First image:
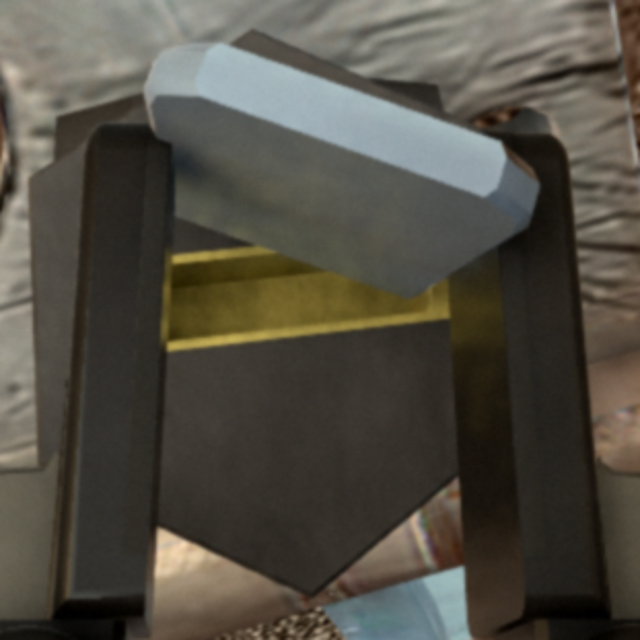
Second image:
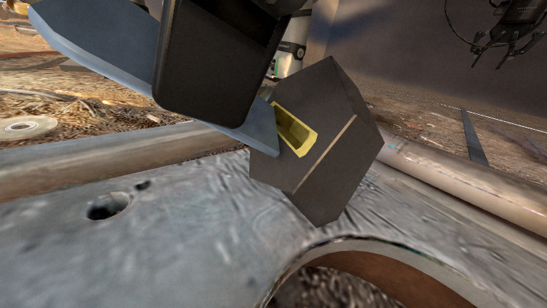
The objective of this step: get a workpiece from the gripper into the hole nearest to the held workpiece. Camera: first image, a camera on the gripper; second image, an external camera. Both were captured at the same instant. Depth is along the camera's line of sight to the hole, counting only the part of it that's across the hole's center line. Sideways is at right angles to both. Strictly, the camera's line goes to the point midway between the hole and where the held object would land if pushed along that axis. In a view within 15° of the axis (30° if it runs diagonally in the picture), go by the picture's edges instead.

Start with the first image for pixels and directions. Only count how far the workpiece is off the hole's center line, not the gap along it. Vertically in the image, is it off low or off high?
High
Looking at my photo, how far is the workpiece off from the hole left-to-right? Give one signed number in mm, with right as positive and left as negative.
+2 mm
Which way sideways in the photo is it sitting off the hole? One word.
right
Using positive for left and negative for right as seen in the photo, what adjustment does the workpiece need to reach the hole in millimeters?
+2 mm
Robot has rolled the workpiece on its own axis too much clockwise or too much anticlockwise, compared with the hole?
clockwise
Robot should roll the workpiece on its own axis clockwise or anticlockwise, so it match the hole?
anticlockwise
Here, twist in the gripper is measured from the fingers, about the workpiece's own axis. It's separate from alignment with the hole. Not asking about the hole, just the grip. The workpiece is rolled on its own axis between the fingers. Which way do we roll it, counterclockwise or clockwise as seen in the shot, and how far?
Counterclockwise, 18.2°
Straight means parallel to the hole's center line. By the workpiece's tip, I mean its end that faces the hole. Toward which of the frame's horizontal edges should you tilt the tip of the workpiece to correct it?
Toward the bottom edge
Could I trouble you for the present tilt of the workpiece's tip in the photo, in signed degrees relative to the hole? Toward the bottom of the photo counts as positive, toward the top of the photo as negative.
-3.7°
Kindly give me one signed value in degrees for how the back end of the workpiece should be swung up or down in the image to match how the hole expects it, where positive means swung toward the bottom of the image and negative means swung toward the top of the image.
-3.7°
